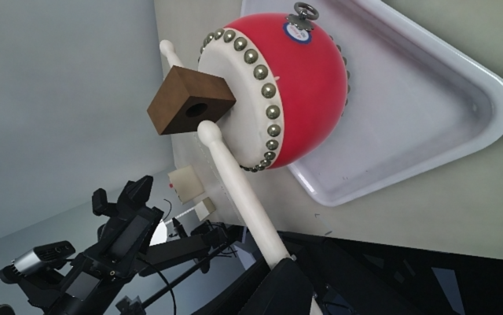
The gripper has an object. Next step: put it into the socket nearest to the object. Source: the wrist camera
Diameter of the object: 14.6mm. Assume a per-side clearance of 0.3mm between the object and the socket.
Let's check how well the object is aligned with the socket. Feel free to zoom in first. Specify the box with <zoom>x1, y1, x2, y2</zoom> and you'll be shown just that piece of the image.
<zoom>140, 90, 240, 190</zoom>
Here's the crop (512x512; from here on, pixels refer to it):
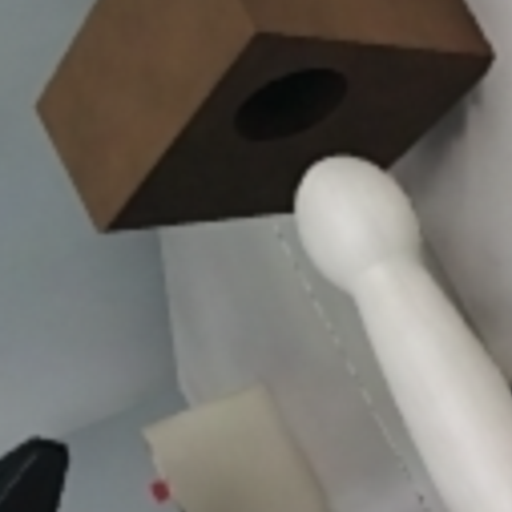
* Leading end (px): [323, 163]
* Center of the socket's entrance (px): [292, 106]
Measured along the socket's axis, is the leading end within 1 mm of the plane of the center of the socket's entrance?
No
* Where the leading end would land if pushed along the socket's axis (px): [300, 122]
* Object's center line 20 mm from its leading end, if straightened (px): [394, 296]
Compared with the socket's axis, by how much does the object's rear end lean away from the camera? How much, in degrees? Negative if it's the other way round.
-1
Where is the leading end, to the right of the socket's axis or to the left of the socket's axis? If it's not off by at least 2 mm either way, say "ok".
ok
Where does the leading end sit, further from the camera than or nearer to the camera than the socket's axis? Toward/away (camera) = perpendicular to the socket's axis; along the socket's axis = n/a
Further
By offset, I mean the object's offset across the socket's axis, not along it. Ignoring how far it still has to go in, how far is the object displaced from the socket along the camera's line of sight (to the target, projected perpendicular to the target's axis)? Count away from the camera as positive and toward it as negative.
+5.0 mm
